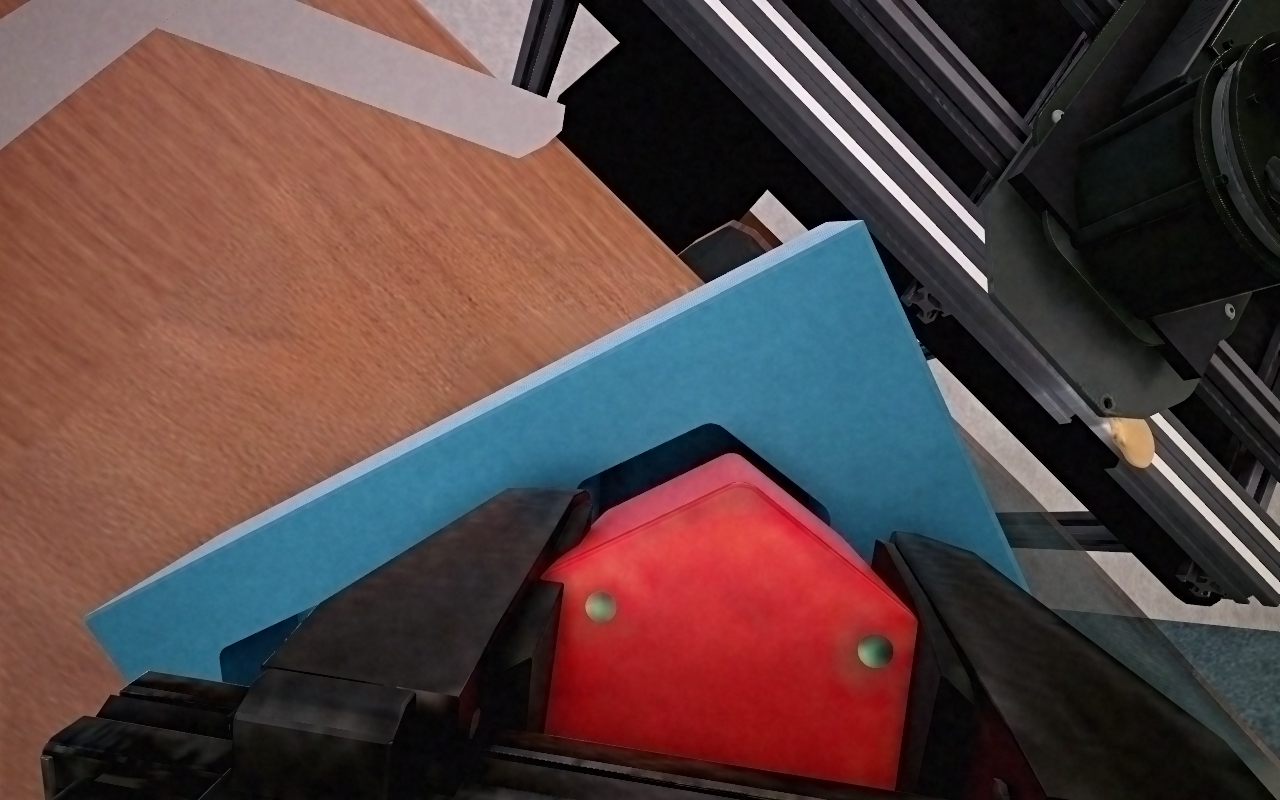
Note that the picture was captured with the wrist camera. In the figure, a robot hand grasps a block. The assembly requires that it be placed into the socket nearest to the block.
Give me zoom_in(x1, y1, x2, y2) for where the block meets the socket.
zoom_in(440, 190, 1050, 800)
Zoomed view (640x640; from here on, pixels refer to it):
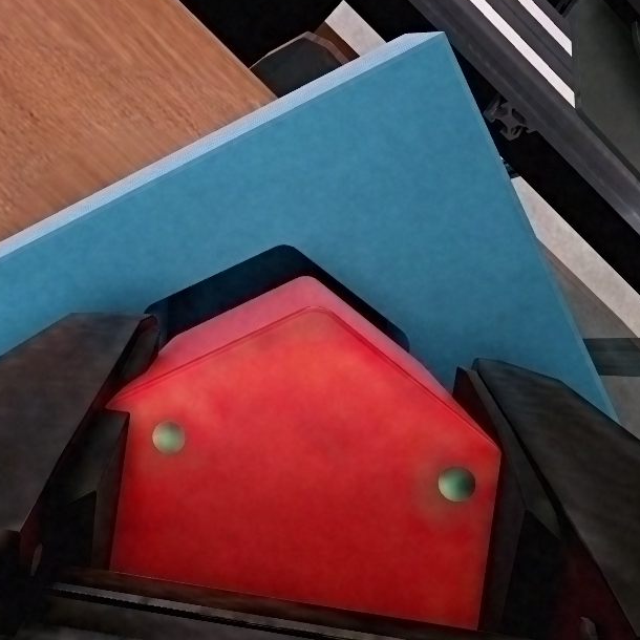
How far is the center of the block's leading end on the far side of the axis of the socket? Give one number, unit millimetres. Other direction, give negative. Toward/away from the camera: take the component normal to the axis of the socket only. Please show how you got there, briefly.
Leading end at (292, 426), socket at (271, 391)
Gap along the axis ≈ 6.1 mm
Pushed straight in, it lands at (292, 406)
Its miss has a component of 13.1 px away from the camera
Scale that way ≈ 5.83 px/mm
Offset = 13.1 / 5.83 = 2.2 mm
Answer: 2.2
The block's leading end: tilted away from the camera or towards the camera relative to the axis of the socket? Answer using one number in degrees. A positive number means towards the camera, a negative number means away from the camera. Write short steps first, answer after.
If it were straight, the block would be seen about 30° from end-on
It's seen about 16° from end-on
Its rear end leans 30 - 16 = 14° towards the camera, so its leading end points away from the camera
Answer: -14
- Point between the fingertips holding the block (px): (293, 422)
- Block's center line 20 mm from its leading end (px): (293, 473)
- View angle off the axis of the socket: 27 degrees
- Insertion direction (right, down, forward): [0.12, -0.24, 0.96]
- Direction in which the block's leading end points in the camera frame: [0.11, 0.00, 0.99]
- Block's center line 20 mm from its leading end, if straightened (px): (290, 512)
